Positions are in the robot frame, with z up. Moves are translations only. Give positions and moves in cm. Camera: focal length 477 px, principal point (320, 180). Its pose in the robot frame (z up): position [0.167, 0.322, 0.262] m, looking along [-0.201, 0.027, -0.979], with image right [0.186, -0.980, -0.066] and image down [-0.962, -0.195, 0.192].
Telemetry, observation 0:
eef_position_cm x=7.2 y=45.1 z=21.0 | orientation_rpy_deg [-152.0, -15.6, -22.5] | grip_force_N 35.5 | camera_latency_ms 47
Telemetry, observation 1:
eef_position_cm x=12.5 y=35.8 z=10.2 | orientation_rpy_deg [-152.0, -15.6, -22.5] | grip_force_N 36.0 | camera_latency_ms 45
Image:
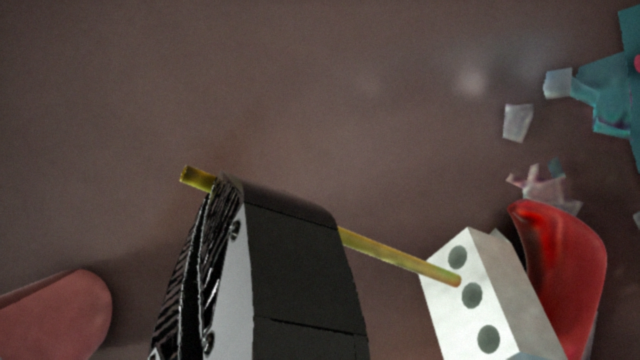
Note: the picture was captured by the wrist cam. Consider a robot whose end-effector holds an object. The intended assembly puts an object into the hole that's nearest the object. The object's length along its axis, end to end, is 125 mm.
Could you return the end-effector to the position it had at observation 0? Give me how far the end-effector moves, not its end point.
x=-5.3 y=9.3 z=10.8

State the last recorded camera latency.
45 ms
